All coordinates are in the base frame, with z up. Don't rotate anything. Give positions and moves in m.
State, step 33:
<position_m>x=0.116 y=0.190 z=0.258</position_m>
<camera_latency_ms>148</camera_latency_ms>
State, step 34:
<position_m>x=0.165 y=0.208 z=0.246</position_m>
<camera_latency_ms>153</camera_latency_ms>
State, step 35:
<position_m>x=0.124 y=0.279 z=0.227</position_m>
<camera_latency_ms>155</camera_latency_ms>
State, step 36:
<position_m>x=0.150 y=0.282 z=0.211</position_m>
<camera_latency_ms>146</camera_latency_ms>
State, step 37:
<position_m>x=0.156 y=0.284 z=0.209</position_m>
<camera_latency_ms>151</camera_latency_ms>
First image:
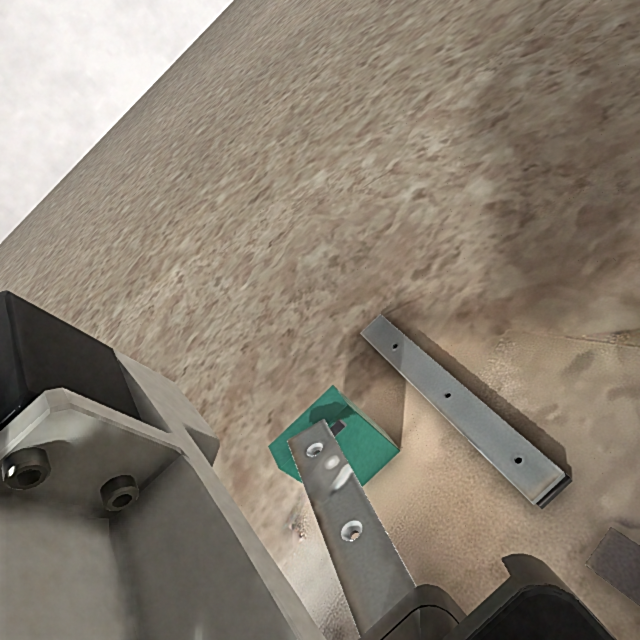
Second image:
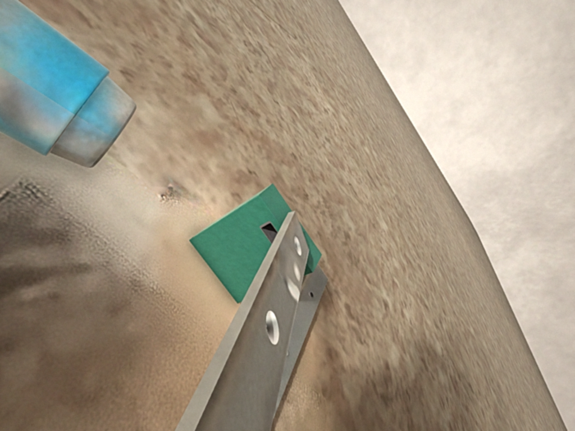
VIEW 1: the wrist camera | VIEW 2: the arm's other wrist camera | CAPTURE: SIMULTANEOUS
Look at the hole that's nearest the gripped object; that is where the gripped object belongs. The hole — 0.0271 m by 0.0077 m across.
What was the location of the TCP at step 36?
x=0.150 y=0.282 z=0.211
